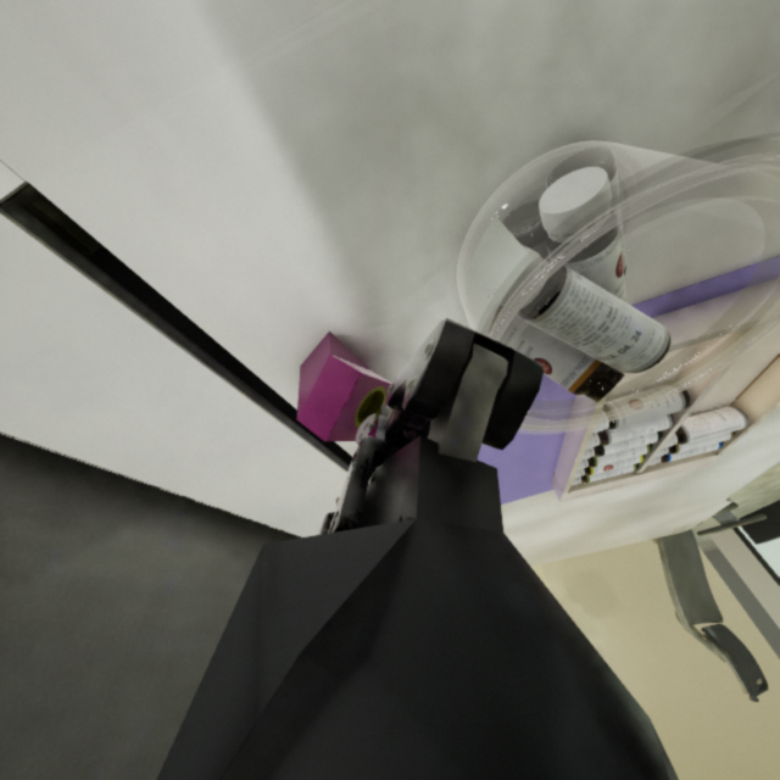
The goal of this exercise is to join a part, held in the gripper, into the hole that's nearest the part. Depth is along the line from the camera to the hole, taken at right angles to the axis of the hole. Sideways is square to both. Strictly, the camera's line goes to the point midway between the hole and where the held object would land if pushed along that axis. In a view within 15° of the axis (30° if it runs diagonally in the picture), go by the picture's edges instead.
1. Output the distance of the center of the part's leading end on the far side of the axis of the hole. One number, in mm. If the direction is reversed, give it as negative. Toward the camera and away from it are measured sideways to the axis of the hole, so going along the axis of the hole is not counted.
-2.0

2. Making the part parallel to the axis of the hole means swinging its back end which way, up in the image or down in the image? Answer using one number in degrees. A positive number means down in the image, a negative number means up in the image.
+1
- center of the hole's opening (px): [371, 407]
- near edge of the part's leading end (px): [360, 425]
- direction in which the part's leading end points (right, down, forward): [-0.77, -0.44, 0.46]
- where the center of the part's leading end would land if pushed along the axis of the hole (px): [358, 423]
